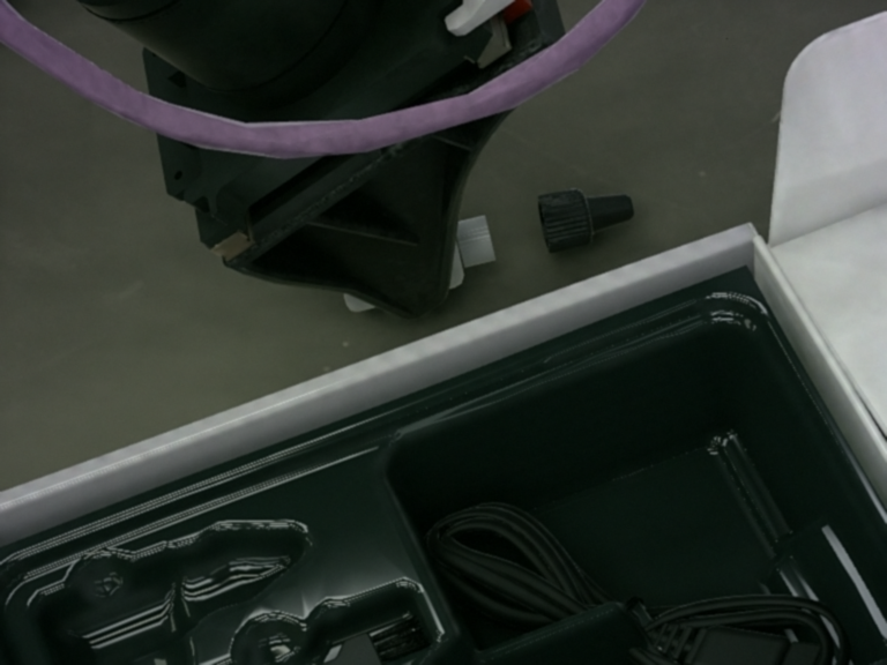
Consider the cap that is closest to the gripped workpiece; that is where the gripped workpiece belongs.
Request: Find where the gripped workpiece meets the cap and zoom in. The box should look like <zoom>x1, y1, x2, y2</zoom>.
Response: <zoom>430, 140, 590, 300</zoom>
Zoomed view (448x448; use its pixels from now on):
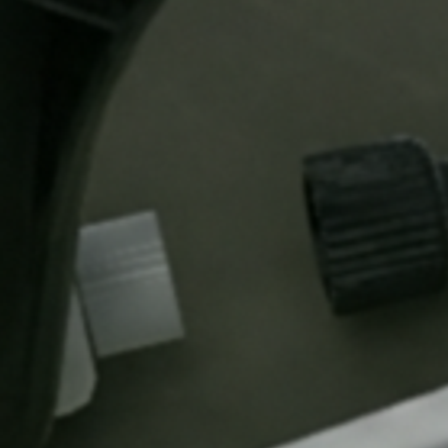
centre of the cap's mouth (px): [317, 237]
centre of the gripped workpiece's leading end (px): [168, 273]
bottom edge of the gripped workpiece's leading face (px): [184, 335]
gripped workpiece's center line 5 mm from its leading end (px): [116, 286]
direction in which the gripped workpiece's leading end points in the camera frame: [0.97, -0.24, -0.02]
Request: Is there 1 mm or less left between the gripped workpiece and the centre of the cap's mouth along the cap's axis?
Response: no
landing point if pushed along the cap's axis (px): [325, 241]
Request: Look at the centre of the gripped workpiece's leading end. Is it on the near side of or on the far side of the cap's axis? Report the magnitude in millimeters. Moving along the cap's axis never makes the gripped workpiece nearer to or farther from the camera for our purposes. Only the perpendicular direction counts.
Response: Can't tell exactly from this view: somewhere between 20.0 mm to the near side and 4.0 mm to the near side. A closer look or another angle would help.
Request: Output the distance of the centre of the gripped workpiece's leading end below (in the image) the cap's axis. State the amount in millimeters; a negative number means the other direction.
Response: 0.5
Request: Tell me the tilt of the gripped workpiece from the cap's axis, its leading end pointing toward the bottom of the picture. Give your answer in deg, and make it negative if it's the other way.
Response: -2.2
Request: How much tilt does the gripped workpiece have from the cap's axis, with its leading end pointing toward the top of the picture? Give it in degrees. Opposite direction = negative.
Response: 2.2
